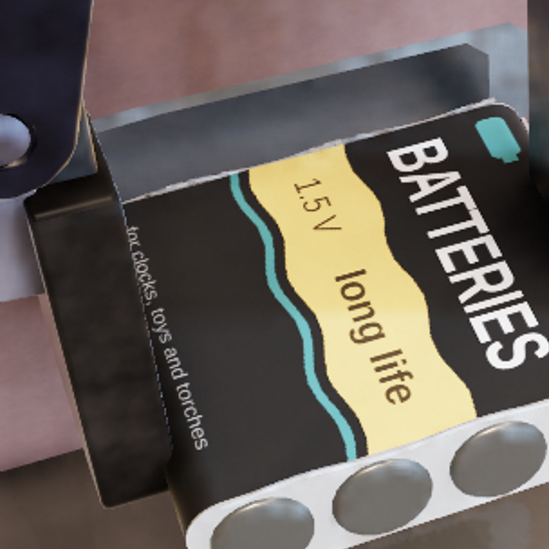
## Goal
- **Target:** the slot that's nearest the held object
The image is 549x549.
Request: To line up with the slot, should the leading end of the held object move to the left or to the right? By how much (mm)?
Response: 0 mm
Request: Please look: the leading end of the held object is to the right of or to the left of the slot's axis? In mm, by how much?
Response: 0 mm
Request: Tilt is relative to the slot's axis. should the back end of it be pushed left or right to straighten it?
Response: right
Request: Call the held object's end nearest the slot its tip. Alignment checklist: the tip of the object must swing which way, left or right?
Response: left
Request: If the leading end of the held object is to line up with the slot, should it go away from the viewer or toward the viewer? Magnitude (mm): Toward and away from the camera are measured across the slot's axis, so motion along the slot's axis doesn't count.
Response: 0 mm
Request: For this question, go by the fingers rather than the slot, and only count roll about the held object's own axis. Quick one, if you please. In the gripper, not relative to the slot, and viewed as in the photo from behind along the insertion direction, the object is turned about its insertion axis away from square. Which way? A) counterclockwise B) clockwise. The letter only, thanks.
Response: A
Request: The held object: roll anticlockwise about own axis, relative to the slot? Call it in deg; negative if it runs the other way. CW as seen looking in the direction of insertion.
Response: 4
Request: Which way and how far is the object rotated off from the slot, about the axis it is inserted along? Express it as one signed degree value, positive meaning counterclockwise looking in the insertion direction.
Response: +4°
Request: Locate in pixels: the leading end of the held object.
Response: (312, 186)
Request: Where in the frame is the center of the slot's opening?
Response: (287, 131)
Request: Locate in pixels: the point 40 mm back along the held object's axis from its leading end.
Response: (432, 457)
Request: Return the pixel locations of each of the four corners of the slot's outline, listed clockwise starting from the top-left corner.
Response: (60, 137), (488, 37), (490, 125), (79, 228)
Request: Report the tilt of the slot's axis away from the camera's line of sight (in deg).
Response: 40°
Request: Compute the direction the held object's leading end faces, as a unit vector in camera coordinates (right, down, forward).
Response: [-0.40, -0.65, 0.65]
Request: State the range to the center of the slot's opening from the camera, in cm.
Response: 21.3 cm
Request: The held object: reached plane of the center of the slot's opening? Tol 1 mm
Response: no
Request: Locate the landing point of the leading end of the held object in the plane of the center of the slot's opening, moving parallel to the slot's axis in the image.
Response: (283, 133)
